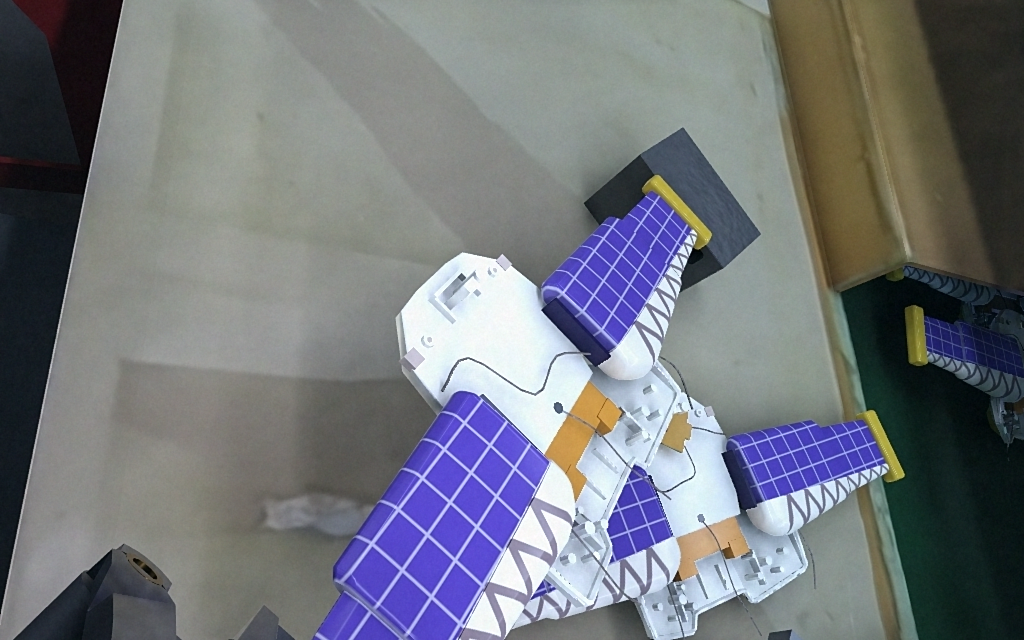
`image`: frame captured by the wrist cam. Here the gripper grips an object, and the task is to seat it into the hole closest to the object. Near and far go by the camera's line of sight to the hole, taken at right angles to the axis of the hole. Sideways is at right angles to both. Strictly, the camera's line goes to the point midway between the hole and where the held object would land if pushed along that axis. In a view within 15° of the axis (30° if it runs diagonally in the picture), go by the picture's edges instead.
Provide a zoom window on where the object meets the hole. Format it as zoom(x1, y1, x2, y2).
zoom(400, 10, 830, 440)
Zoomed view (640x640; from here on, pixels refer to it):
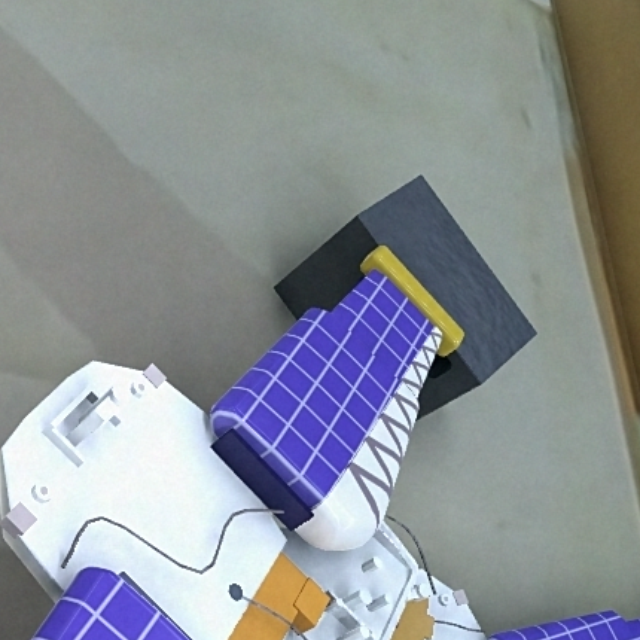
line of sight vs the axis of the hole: 40°
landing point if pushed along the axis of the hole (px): (428, 285)
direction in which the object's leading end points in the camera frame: [0.43, -0.53, 0.73]
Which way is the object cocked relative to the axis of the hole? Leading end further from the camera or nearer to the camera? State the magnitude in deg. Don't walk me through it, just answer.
further, 12°
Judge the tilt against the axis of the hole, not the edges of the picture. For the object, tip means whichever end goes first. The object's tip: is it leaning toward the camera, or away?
away
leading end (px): (416, 294)
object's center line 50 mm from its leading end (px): (371, 366)
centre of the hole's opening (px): (405, 322)
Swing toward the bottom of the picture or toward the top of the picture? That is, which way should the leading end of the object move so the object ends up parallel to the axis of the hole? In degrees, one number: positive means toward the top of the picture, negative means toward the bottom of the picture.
-10
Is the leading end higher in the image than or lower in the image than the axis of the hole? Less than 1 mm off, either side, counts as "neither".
higher
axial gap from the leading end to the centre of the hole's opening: 7.5 mm
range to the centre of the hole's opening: 37.1 cm
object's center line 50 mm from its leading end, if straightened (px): (328, 361)
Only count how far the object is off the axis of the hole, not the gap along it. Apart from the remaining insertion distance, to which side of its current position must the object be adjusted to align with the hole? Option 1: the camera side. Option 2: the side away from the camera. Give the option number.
2
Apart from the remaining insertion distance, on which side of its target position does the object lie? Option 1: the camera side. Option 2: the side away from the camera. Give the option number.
1
